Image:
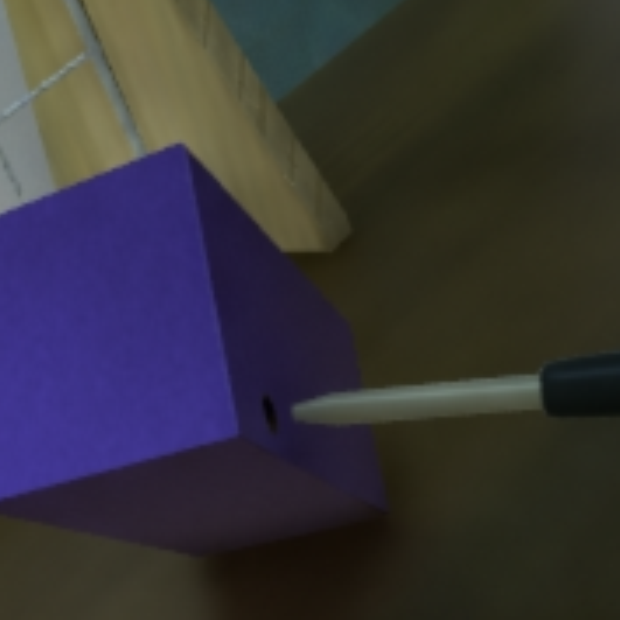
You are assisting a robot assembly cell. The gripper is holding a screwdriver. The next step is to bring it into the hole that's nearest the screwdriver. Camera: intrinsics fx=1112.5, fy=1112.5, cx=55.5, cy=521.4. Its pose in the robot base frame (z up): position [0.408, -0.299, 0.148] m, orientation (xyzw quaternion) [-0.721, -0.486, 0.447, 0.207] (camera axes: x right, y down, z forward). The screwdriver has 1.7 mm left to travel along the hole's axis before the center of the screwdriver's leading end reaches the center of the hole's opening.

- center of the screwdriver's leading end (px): x=294, y=412
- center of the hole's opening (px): x=270, y=414
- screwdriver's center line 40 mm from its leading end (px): x=587, y=386
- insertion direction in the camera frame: [-0.87, 0.22, 0.44]
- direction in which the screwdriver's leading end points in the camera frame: [-0.91, 0.05, 0.41]
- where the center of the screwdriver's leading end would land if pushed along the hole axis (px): x=283, y=415
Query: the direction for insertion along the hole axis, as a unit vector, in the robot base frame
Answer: [-0.37, -0.93, 0.00]
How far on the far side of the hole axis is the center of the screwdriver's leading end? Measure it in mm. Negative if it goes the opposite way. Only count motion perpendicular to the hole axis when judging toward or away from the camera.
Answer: 7.1
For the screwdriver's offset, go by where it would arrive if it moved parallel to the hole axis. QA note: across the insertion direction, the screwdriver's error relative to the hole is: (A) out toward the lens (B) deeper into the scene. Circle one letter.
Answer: B
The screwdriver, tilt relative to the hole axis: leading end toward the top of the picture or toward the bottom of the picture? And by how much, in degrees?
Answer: up, 10°
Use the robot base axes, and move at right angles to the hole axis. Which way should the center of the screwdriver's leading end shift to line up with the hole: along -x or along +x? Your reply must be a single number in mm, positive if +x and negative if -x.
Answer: 5.2
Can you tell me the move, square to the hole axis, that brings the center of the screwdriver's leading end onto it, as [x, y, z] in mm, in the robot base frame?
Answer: [5.2, -2.1, 4.4]
